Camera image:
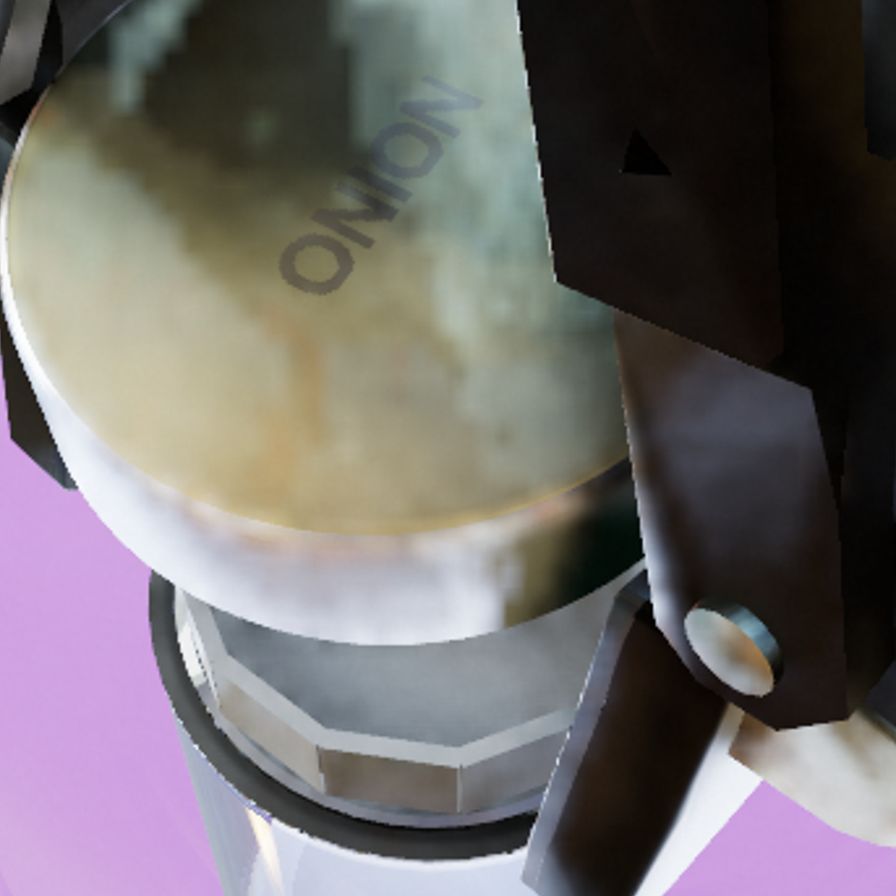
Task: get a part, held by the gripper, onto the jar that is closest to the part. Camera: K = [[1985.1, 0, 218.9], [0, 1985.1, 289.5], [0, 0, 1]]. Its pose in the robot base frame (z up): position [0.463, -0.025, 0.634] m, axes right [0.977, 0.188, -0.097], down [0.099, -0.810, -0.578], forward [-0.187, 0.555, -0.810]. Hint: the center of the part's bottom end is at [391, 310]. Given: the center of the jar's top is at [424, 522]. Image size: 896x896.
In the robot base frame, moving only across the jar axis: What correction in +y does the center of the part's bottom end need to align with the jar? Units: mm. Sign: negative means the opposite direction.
2

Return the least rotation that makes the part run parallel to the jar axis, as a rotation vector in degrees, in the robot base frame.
[-3, 1, 0]

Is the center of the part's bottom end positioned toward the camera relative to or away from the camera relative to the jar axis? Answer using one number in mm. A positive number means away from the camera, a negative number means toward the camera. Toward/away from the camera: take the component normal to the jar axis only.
-2

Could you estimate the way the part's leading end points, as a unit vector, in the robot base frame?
[0.03, 0.05, -1.00]

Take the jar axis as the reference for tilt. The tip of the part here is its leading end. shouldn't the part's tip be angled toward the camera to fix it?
yes

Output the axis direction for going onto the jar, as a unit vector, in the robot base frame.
[0.00, 0.00, -1.00]

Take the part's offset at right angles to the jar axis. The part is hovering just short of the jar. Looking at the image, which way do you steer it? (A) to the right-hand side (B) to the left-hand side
A

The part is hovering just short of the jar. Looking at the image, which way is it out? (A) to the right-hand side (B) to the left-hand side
B

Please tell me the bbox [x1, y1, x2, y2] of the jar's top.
[171, 311, 684, 765]

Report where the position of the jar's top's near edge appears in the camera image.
[434, 767]

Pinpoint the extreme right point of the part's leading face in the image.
[759, 290]

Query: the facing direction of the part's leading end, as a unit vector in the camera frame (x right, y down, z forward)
[0.13, 0.54, 0.83]

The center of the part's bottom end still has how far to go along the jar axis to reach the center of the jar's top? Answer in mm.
29 mm

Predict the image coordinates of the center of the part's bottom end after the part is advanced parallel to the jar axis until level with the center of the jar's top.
[402, 540]

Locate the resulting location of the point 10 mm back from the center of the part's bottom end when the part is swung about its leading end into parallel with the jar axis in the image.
[387, 209]
